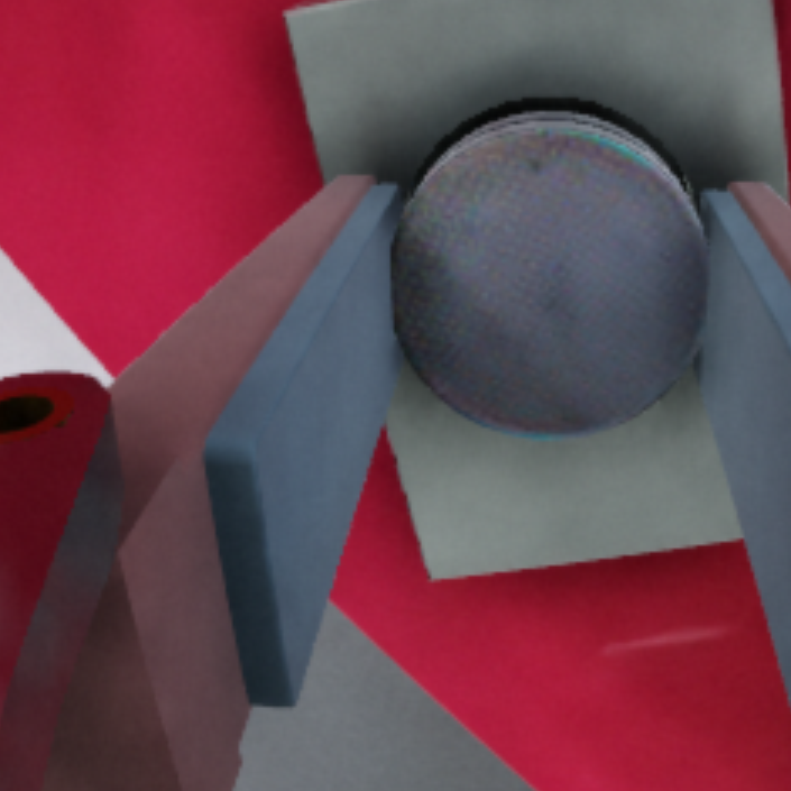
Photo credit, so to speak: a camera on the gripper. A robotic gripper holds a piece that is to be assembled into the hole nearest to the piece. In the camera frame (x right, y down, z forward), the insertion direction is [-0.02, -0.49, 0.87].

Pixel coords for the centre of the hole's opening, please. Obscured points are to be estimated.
[550, 243]
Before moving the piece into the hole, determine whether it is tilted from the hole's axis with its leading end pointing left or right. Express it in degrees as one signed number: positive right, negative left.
+1
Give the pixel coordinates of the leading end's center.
[550, 257]
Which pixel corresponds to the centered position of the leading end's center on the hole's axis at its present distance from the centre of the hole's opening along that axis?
[550, 252]
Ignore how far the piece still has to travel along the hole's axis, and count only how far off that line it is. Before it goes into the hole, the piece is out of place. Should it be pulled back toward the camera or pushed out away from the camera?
Pulled back
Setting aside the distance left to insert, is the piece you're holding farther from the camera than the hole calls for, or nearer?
Farther
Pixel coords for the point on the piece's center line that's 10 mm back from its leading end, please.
[549, 283]
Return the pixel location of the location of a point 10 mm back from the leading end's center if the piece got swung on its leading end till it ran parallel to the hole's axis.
[550, 292]
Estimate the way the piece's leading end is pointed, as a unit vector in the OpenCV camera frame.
[-0.01, -0.40, 0.91]
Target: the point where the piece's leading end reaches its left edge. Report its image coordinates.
[402, 261]
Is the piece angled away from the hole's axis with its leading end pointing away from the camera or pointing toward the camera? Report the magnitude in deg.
Away, 6°
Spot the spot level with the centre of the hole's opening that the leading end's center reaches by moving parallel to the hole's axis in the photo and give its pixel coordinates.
[549, 248]
